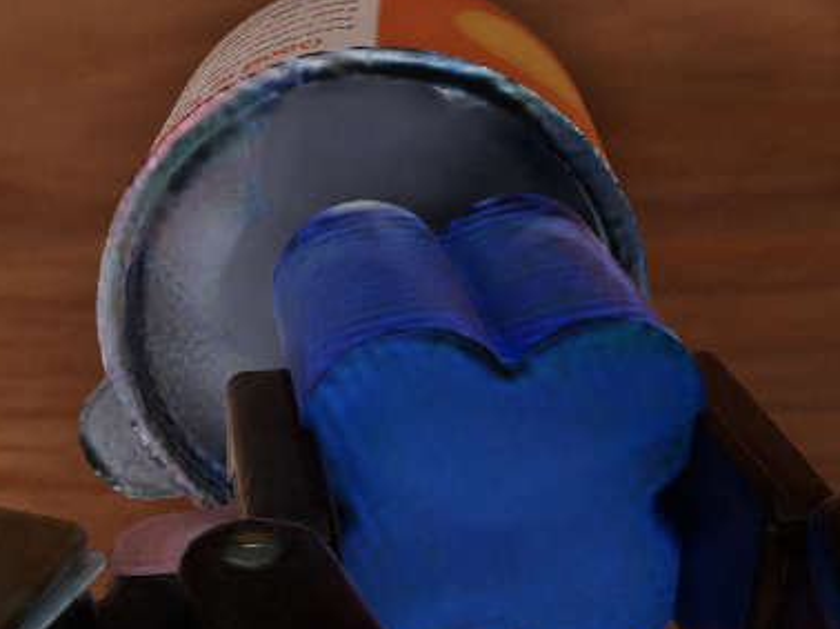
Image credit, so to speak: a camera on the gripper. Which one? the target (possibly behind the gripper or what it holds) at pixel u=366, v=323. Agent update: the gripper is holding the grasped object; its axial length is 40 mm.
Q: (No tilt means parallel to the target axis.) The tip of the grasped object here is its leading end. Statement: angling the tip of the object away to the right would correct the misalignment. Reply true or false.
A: true

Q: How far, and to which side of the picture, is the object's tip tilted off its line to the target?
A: 8° to the left

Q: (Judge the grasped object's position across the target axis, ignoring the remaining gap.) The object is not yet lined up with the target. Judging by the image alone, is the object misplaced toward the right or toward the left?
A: Toward the right

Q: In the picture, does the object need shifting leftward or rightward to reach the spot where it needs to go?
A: It needs shifting leftward.

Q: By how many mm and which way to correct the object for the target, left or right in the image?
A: 7.7 mm left

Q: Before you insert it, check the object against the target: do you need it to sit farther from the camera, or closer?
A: Closer

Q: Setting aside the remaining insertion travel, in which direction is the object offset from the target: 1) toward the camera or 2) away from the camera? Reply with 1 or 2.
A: 2
